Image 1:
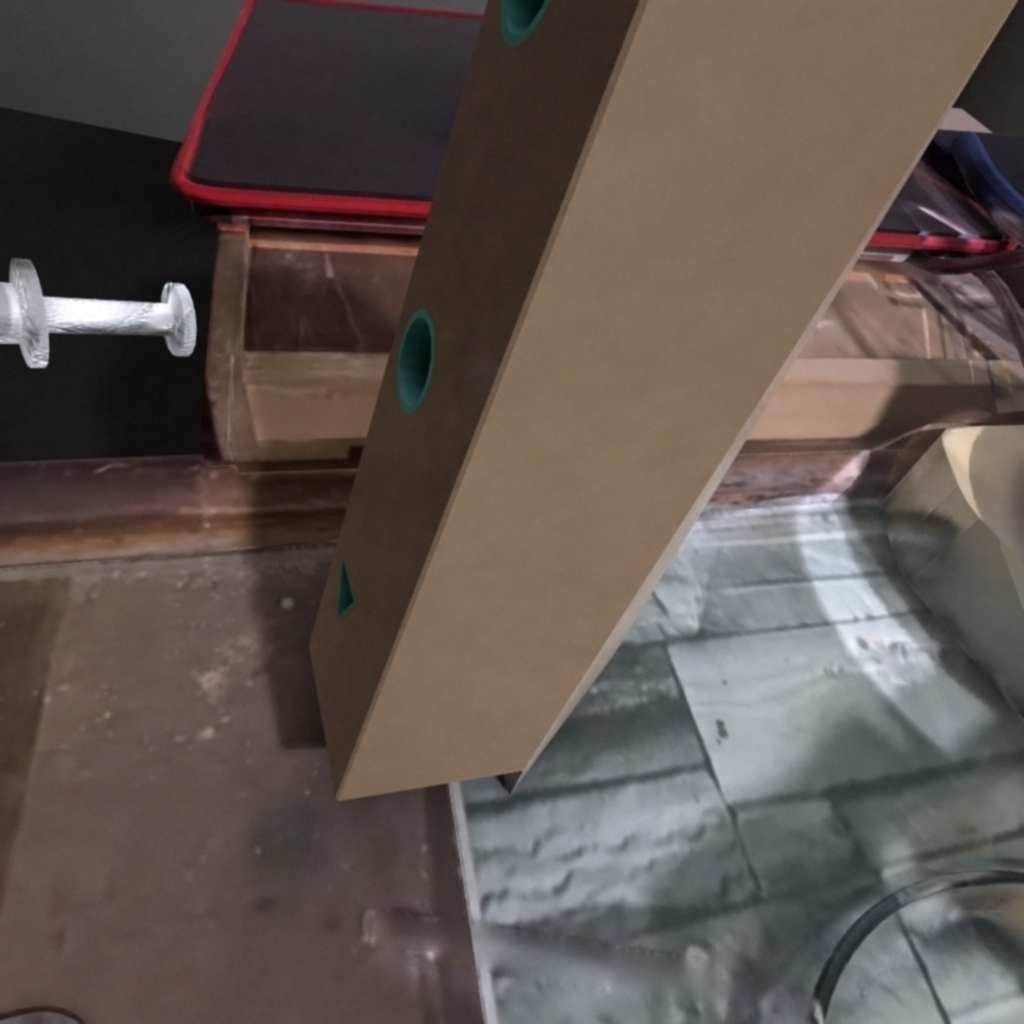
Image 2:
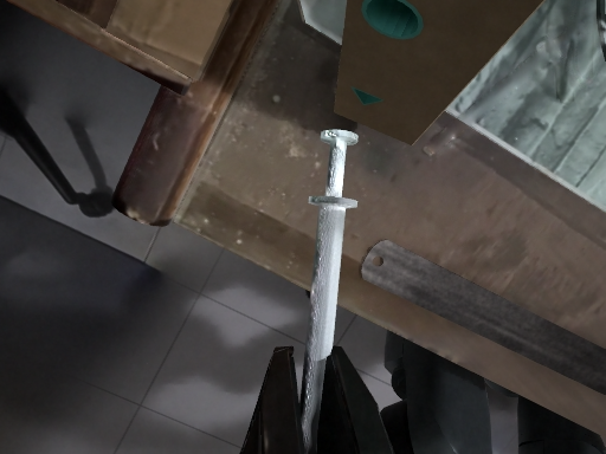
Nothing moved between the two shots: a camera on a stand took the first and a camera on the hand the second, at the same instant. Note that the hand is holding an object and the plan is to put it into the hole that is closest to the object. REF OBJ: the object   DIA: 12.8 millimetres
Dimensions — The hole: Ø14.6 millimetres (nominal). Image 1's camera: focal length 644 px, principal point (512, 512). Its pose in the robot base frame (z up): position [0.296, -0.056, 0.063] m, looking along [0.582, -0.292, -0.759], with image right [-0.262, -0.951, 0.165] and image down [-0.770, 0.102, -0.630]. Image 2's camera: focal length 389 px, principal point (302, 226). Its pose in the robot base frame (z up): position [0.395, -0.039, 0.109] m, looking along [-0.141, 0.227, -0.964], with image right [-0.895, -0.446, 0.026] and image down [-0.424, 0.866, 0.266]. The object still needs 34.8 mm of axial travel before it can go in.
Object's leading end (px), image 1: (183, 320)
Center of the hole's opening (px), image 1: (414, 362)
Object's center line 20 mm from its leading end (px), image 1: (8, 313)
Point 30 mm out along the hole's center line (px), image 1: (220, 326)
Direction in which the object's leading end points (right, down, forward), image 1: [0.72, -0.16, 0.67]
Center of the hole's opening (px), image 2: (391, 17)
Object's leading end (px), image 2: (339, 135)
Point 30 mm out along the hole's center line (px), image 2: (346, 118)
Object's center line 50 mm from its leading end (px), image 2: (320, 323)
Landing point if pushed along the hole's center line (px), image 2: (391, 18)
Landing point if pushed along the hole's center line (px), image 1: (414, 362)
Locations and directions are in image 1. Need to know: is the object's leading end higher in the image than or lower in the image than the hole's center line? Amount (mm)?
0 mm
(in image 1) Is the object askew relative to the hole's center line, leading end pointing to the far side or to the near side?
Far side
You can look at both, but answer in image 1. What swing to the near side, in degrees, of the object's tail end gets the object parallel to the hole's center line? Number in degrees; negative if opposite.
-16
